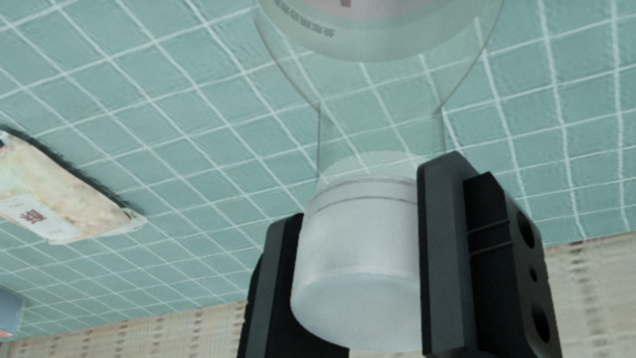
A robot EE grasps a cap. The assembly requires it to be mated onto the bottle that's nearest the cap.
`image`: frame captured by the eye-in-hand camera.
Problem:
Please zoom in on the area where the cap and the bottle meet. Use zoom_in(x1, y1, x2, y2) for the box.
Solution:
zoom_in(270, 48, 580, 358)
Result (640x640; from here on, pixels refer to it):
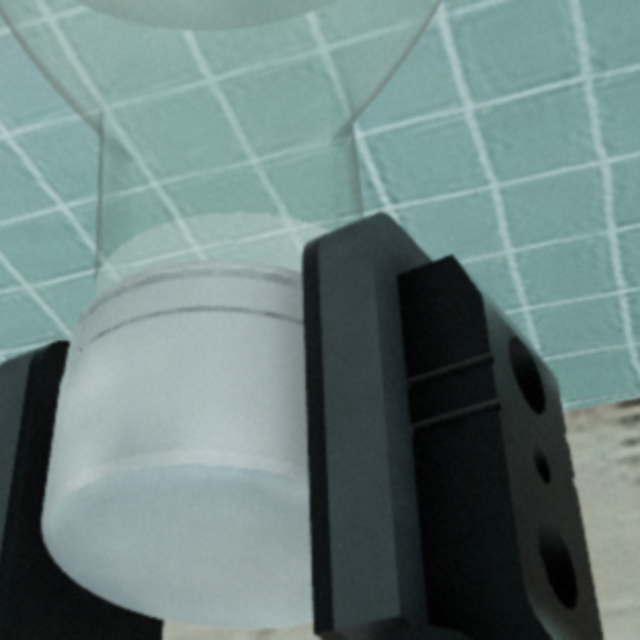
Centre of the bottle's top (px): (231, 293)
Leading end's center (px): (227, 360)
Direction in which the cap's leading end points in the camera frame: [0.12, -0.77, 0.63]
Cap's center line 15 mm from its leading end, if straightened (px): (232, 506)
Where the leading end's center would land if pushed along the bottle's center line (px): (226, 324)
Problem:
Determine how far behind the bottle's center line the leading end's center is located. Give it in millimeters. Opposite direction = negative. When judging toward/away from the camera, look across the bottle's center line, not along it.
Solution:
6
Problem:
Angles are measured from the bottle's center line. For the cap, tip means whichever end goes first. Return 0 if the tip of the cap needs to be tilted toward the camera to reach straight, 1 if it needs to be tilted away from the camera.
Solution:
0
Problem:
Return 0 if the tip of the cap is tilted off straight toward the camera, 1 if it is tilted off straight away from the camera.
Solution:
1
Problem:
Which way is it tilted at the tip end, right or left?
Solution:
right
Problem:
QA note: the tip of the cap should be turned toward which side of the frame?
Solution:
Left
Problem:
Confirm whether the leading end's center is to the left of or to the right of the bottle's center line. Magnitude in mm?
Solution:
1 mm left
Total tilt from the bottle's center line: 8°
